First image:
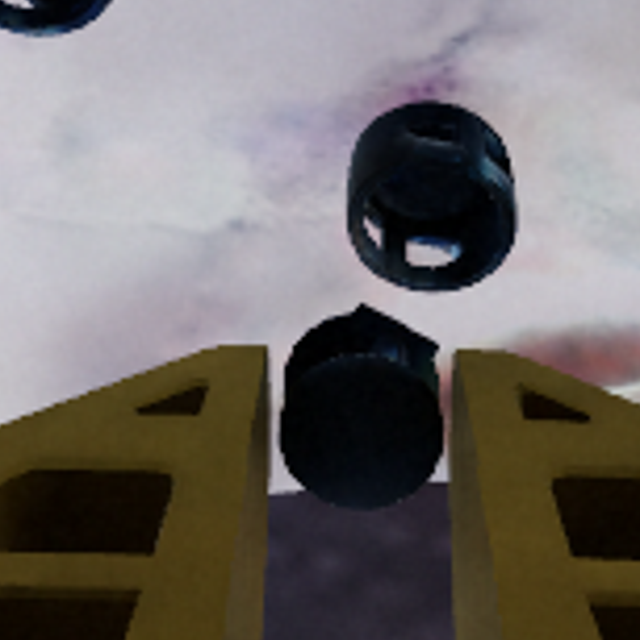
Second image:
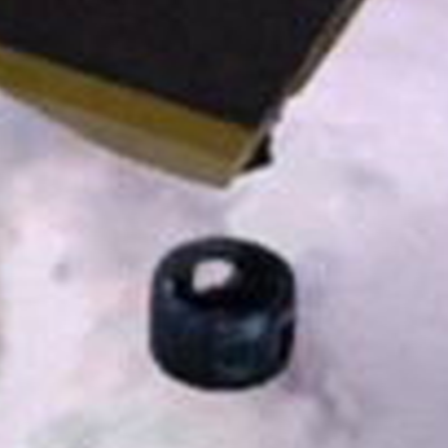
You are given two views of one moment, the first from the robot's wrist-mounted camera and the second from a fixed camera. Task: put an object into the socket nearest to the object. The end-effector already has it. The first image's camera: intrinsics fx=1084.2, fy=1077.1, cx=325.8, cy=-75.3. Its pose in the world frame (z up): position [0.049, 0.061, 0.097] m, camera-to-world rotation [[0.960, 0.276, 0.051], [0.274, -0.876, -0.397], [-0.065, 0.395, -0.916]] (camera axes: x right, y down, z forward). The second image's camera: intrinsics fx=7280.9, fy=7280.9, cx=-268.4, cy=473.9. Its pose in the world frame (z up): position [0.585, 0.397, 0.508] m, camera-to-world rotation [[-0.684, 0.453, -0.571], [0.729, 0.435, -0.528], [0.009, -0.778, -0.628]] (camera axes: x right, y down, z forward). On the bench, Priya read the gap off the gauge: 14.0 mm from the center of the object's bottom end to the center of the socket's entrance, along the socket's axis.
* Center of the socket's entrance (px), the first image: [431, 229]
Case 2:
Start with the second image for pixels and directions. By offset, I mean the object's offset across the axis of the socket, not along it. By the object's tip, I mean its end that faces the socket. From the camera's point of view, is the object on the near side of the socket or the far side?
The far side.
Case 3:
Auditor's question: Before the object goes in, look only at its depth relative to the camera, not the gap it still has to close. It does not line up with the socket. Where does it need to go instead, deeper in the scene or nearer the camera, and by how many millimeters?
Nearer the camera, 7.5 mm
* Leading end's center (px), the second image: [212, 136]
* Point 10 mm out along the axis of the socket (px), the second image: [229, 206]
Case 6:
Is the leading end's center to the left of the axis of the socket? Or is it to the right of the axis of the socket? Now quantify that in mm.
2.3 mm left
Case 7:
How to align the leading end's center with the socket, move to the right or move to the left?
Right
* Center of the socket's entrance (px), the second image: [224, 278]
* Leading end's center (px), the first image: [360, 381]
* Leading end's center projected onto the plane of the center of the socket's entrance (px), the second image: [206, 236]
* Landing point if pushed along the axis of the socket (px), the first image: [366, 268]
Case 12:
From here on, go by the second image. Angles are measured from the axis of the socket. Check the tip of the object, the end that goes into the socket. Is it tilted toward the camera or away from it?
Away from it
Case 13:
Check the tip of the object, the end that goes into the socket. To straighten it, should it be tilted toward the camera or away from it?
Toward the camera
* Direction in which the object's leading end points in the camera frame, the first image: [0.03, -0.18, 0.98]
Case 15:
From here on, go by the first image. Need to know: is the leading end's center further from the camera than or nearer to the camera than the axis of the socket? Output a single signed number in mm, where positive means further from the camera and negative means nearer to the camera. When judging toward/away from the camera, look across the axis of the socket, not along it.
4.9
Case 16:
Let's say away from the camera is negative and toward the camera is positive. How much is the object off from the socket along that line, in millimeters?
-4.9 mm
